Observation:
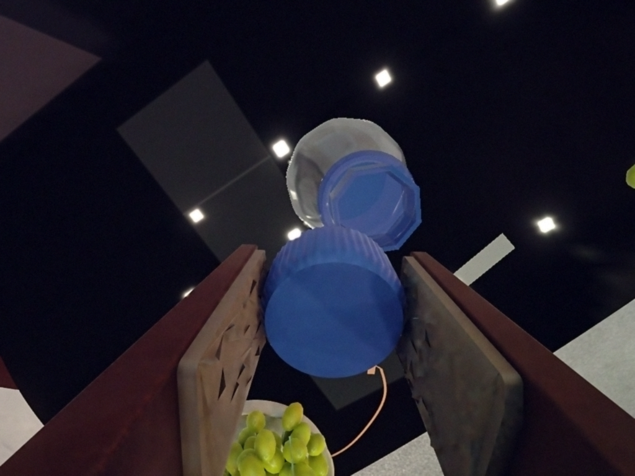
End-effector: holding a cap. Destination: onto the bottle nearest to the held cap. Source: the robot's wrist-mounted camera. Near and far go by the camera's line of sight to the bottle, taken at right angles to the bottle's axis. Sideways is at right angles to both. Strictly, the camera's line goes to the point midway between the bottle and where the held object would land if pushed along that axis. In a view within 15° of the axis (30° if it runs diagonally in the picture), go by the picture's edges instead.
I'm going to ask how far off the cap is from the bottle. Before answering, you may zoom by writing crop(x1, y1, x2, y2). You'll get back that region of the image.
crop(200, 100, 480, 380)
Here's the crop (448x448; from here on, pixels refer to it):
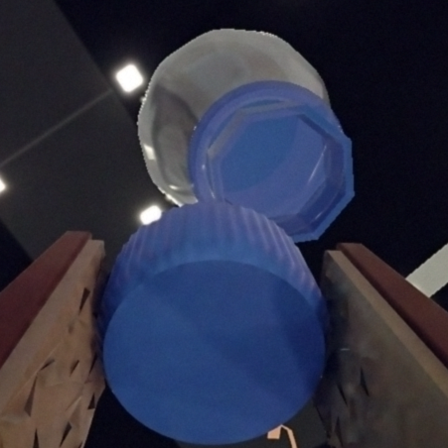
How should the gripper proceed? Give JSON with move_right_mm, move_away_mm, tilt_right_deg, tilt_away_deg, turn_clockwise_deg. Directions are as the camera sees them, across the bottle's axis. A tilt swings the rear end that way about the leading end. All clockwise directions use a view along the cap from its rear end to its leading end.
{"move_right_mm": 18.2, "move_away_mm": -9.0, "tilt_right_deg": 3, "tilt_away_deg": -3, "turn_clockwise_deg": 0}
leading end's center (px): (209, 294)
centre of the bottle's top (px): (283, 179)
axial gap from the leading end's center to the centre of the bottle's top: 11.9 mm
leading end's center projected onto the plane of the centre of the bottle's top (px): (205, 265)
